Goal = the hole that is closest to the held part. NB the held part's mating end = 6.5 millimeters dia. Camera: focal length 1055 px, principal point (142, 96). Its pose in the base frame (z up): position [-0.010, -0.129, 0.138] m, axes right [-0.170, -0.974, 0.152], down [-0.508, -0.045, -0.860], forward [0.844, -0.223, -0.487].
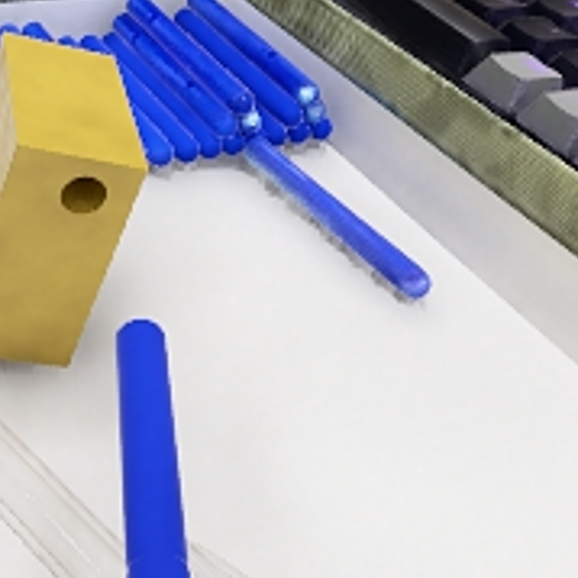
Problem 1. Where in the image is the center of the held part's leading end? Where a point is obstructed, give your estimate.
(140, 336)
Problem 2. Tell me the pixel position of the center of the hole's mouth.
(83, 195)
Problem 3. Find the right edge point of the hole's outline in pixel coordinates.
(106, 190)
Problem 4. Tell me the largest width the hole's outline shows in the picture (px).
47
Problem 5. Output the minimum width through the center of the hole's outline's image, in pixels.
37
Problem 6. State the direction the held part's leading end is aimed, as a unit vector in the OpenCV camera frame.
[-0.05, -0.51, 0.86]
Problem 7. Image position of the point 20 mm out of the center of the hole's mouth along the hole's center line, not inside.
(101, 278)
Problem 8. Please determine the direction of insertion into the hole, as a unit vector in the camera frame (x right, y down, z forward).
[-0.17, -0.51, 0.84]
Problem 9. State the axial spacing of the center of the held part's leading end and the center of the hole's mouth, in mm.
35
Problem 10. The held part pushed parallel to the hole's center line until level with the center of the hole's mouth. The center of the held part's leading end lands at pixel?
(103, 182)
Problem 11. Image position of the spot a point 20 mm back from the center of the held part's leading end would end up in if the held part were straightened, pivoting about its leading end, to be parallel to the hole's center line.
(169, 459)
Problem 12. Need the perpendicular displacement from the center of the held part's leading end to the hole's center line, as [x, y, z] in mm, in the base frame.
[0.0, 2.8, -2.6]
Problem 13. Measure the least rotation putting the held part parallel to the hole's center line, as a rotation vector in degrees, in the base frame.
[0, 1, 7]
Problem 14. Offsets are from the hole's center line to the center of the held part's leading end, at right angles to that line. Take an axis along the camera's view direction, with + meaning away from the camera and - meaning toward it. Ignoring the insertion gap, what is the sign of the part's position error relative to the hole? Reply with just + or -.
-
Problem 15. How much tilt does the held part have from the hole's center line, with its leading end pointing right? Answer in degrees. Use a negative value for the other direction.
6.6
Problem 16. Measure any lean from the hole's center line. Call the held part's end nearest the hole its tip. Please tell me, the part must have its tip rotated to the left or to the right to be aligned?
To the left.
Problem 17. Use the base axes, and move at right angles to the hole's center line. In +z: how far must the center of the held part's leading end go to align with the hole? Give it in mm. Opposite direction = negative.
-3
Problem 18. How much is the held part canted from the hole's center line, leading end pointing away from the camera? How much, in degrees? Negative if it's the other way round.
1.2
